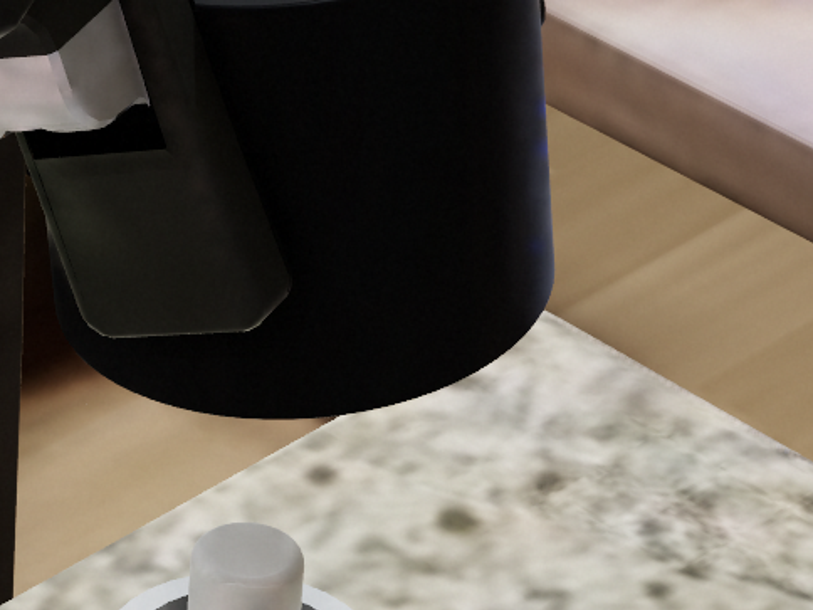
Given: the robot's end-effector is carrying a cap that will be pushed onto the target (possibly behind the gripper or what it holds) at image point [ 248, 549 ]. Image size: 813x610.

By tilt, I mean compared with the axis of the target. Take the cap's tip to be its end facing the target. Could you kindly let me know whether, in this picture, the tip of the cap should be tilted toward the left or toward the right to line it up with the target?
The tip should be tilted toward the left.
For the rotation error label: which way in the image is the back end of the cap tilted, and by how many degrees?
Left, 7°
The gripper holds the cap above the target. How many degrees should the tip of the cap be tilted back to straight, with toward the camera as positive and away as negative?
-2°
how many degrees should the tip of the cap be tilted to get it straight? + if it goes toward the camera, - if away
-2°
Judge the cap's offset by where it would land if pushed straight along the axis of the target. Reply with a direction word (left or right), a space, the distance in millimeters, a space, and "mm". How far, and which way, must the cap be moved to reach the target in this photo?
left 4.0 mm
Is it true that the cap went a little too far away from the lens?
Yes
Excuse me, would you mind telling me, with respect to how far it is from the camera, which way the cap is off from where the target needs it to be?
Too far from the camera
